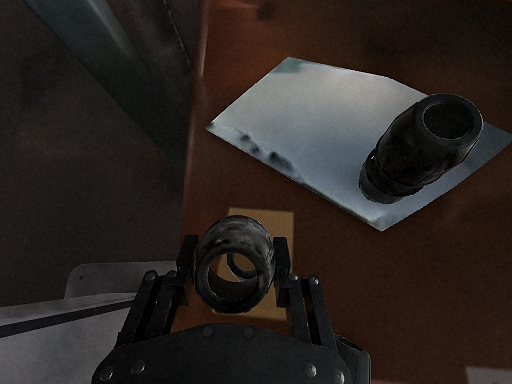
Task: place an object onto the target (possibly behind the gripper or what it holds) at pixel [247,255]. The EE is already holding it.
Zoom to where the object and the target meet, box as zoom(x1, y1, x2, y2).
zoom(210, 180, 330, 300)
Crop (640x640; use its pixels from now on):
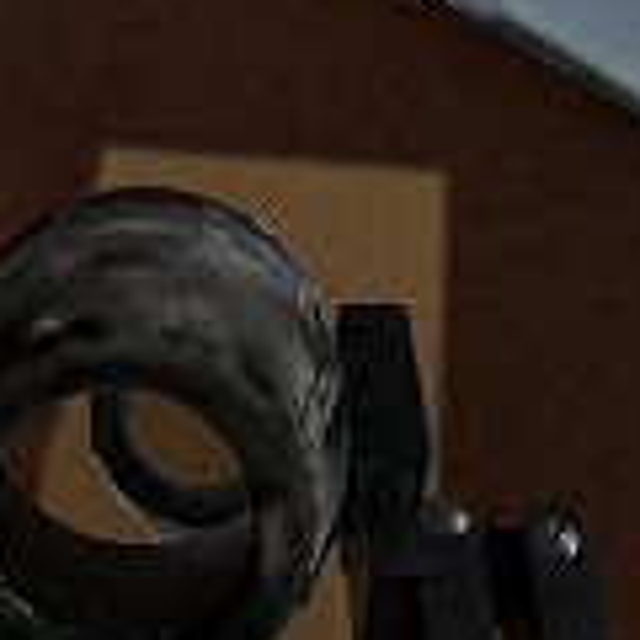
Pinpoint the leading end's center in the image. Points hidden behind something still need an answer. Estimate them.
[145, 379]
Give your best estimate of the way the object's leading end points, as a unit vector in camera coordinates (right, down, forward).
[-0.02, -0.04, 1.00]
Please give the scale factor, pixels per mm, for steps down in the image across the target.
7.0
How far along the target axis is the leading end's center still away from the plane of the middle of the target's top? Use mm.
Unclear when looking along the axis: about 35 to 56 mm. A side view would settle it.
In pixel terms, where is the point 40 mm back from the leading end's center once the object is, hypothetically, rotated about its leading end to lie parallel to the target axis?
[55, 349]
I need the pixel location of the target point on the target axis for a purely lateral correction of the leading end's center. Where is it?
[145, 386]
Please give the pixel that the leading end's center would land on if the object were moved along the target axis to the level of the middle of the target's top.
[201, 398]
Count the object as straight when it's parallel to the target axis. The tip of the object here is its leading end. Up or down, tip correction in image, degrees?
Down 19°
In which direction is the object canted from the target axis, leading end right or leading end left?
Left
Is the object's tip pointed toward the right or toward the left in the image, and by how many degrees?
Toward the left, 9°
